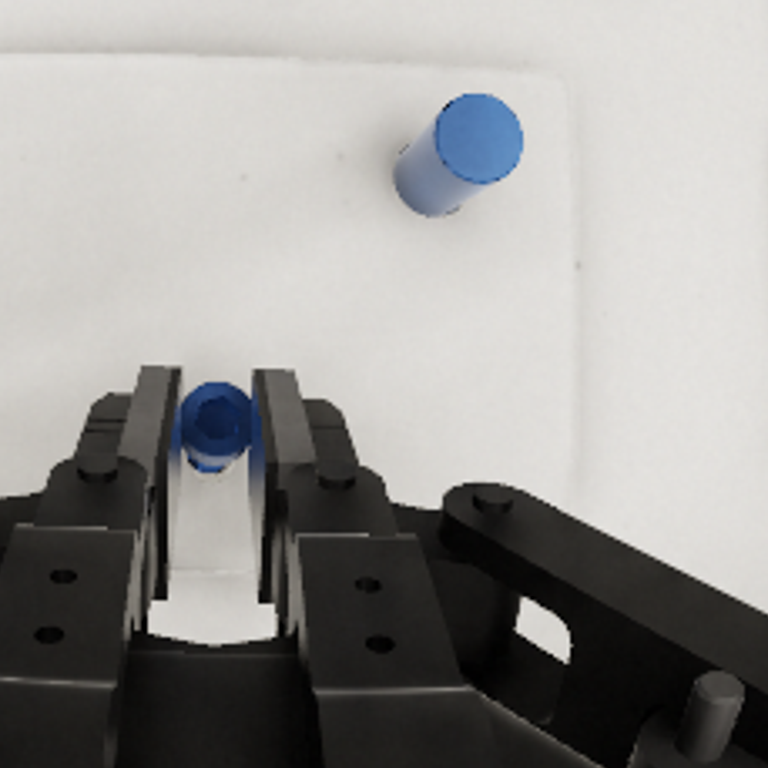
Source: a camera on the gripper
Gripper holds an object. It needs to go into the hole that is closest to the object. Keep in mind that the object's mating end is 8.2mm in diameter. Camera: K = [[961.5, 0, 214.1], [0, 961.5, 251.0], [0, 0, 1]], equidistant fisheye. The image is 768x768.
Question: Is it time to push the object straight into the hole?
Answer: Not yet. Swing the object's back end 3° left and 17° down in the image, pivoting on its leading end. Shift the object 0.8 mm right and 2.6 mm down in the image. Then slide it straight in.
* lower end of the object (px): (207, 453)
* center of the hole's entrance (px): (212, 461)
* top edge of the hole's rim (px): (212, 438)
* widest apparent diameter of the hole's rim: 45 px
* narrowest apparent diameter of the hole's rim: 44 px
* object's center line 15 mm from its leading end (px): (212, 437)
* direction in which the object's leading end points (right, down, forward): [-0.06, 0.39, 0.92]
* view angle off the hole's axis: 6°
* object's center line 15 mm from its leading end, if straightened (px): (207, 462)
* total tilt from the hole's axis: 17°
